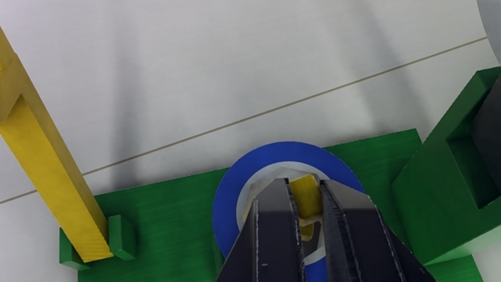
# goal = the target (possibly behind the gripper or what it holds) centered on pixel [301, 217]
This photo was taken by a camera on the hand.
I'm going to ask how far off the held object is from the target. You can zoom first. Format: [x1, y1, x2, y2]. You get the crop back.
[240, 160, 350, 270]
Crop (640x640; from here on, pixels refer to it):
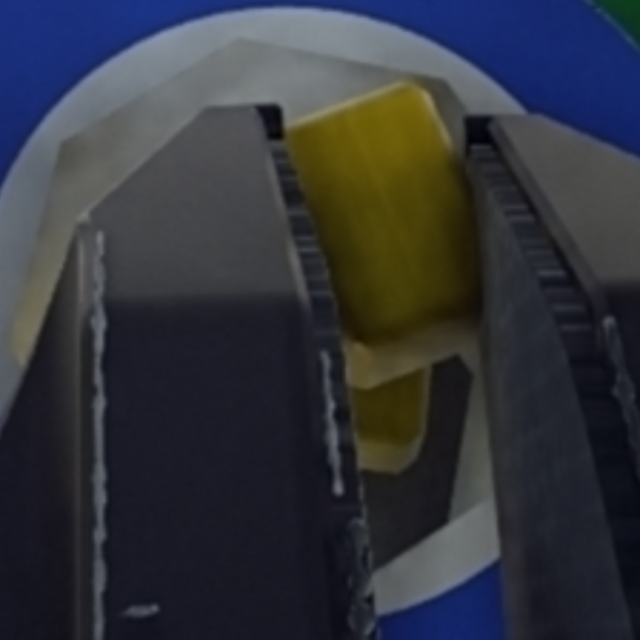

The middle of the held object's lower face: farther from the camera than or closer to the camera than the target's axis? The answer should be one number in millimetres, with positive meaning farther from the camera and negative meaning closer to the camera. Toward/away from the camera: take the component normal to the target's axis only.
-2.2

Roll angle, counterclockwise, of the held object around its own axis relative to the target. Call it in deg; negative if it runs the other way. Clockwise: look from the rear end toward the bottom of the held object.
29

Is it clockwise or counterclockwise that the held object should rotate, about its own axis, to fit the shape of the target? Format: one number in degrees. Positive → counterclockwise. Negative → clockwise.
-29

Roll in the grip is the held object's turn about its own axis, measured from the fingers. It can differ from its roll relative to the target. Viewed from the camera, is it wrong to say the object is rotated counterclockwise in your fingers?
No

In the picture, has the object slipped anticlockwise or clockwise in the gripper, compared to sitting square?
anticlockwise

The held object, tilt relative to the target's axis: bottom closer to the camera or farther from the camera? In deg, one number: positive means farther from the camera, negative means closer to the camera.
0

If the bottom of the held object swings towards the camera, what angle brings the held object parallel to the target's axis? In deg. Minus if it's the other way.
0

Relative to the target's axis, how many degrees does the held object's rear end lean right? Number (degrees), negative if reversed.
0

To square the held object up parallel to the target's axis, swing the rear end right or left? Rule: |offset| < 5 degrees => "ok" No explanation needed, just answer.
ok
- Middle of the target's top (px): [359, 337]
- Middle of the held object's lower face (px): [376, 262]
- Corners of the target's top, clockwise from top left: [296, 230], [442, 249], [425, 448], [274, 427]
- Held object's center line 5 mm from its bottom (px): [384, 228]
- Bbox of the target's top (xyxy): [274, 230, 442, 448]
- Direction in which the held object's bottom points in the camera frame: [0.05, 0.44, 0.89]
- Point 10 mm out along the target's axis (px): [371, 283]
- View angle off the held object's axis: 18 degrees

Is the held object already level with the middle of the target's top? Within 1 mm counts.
No
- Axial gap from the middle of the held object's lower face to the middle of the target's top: 20.4 mm
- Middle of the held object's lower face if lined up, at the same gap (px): [385, 219]
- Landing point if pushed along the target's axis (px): [352, 375]
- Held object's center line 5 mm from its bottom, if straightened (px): [383, 228]
